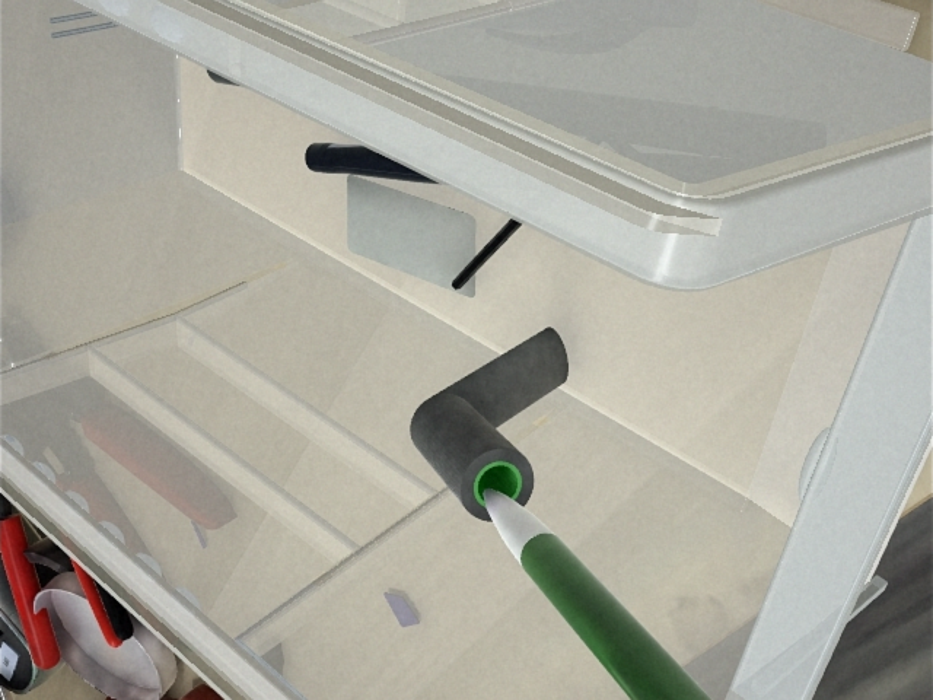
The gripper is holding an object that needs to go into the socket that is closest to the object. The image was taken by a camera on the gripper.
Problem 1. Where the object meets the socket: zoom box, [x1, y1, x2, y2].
[430, 420, 580, 570]
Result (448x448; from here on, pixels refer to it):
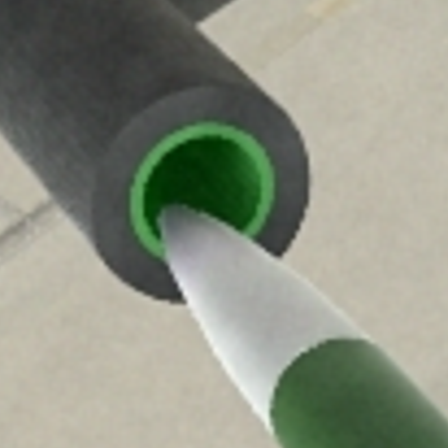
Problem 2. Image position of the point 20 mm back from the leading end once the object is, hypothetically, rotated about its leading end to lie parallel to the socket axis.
[269, 326]
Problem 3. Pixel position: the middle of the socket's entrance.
[202, 195]
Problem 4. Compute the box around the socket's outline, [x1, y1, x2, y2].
[142, 135, 261, 254]
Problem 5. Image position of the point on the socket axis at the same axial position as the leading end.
[214, 208]
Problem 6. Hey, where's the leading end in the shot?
[167, 212]
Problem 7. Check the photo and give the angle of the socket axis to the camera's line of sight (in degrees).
29
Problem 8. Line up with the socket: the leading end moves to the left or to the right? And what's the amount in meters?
0.003 m right
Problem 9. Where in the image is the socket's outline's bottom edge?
[201, 254]
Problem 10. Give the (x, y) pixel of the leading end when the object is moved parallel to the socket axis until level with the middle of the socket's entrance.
[155, 198]
